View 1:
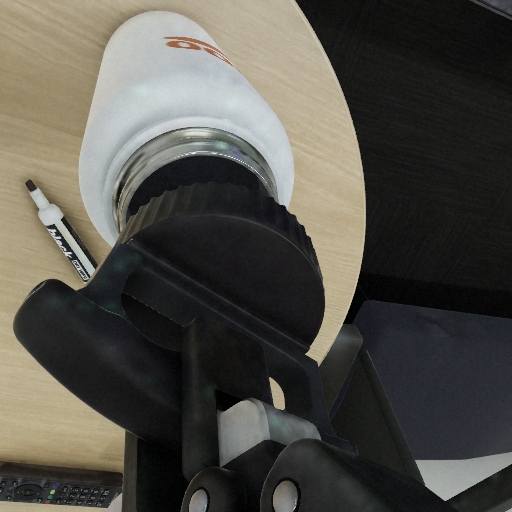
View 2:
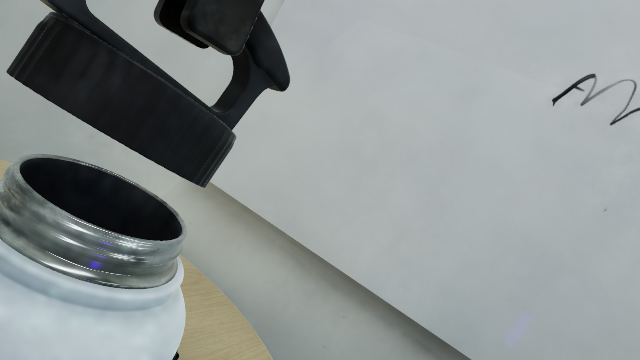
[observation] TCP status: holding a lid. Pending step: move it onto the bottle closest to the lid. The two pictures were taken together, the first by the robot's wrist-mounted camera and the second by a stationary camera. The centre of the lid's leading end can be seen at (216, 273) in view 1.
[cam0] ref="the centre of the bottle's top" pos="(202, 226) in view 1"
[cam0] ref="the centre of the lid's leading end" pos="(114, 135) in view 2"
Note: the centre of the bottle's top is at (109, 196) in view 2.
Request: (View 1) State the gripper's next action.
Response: Tilt the lid's rear end 10.7 deg to the right and 2.4 deg further from the camera, pivoting on its leading end. Shift the lid 7.6 mm nearer to the camera. Then guide it straight on.
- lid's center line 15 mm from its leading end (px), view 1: (214, 301)
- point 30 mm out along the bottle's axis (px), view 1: (215, 274)
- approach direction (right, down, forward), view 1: [-0.22, -0.55, 0.81]
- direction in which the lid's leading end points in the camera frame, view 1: [-0.03, -0.55, 0.83]
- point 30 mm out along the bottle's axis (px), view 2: (151, 118)
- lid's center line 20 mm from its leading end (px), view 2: (147, 84)
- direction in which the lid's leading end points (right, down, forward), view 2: [-0.51, 0.85, -0.10]
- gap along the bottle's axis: 19.1 mm
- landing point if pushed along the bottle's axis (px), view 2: (87, 185)
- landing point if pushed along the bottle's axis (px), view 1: (208, 243)

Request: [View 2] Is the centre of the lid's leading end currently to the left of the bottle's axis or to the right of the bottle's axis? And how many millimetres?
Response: 7.5 mm left

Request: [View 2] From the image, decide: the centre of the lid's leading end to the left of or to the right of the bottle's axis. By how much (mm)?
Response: 7.5 mm left
